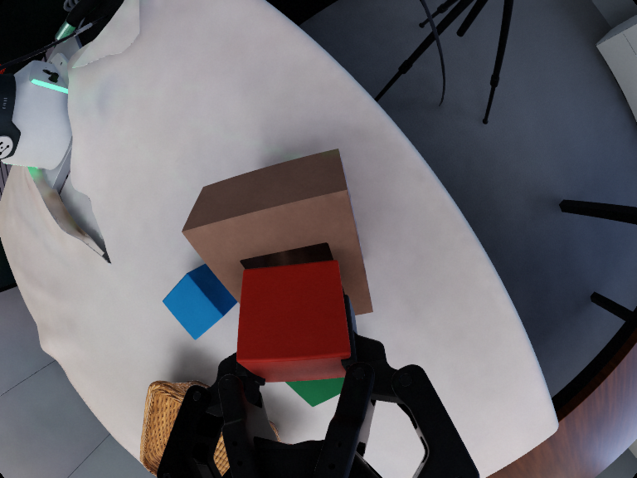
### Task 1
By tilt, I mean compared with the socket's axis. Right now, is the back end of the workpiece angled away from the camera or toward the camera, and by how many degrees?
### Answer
Away from the camera, 5 degrees
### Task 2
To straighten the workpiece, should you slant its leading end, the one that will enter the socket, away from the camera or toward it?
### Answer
away
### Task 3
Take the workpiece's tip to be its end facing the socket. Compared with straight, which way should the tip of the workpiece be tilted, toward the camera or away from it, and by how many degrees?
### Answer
Away from the camera, 5°
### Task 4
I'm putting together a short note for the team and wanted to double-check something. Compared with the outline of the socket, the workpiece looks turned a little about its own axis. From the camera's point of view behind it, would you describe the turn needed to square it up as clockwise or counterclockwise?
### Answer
Counterclockwise
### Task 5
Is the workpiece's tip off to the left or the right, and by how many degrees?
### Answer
The left, 3°
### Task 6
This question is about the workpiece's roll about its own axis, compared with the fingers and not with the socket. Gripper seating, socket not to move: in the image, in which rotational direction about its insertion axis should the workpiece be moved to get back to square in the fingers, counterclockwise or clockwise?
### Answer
Counterclockwise
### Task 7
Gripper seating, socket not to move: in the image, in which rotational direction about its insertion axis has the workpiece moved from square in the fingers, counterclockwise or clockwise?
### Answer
Clockwise
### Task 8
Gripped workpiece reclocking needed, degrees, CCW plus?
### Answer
+11°
